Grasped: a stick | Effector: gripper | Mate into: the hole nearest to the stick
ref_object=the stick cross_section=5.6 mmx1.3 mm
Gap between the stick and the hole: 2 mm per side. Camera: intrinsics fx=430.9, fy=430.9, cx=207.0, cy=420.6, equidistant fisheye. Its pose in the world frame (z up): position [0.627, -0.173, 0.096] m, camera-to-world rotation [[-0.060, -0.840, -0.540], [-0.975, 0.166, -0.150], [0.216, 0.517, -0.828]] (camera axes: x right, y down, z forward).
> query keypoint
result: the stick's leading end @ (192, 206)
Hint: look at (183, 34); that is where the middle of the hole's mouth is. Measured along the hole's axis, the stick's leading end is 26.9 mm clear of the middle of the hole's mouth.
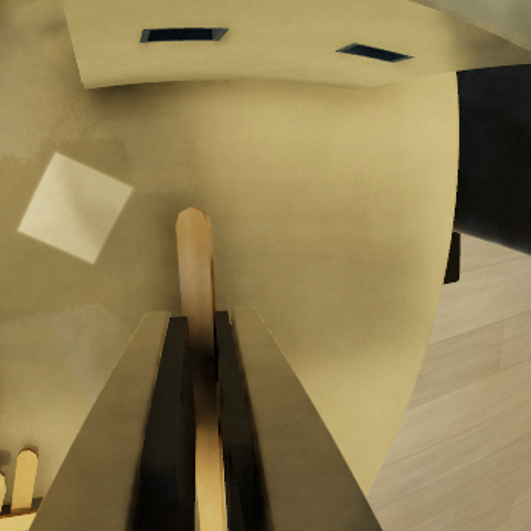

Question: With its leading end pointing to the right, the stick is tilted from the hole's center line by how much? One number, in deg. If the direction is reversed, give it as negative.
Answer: 1
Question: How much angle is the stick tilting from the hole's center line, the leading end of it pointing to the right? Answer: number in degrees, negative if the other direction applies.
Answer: 1
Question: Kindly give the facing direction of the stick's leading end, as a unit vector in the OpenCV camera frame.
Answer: [-0.05, -0.85, -0.53]
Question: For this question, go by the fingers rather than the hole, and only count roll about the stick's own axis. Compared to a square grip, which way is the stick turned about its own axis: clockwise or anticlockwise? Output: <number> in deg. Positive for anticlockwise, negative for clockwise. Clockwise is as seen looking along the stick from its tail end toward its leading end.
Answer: 27
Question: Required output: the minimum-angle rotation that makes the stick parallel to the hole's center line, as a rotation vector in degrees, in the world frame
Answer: [0, 0, 1]
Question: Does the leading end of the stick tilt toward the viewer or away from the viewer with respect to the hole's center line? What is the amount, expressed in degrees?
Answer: 1° away
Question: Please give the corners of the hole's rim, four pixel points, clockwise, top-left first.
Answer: (150, 30), (221, 29), (212, 39), (147, 41)
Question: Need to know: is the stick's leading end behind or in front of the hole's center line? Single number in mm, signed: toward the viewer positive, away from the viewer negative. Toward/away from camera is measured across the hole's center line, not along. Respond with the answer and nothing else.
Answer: -3.8
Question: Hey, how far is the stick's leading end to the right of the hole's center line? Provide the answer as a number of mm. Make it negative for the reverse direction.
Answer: -0.4
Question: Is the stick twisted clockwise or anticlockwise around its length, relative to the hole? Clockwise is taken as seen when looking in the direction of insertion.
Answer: anticlockwise
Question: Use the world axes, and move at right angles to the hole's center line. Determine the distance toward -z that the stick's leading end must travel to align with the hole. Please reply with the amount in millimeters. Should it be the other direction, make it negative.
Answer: -3.9
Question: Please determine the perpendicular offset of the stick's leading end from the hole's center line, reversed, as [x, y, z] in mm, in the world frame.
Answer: [0.0, 0.3, 3.9]
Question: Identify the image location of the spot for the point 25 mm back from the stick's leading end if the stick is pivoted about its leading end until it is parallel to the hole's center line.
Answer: (202, 353)
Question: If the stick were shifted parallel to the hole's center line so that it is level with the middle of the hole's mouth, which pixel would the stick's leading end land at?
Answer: (180, 42)
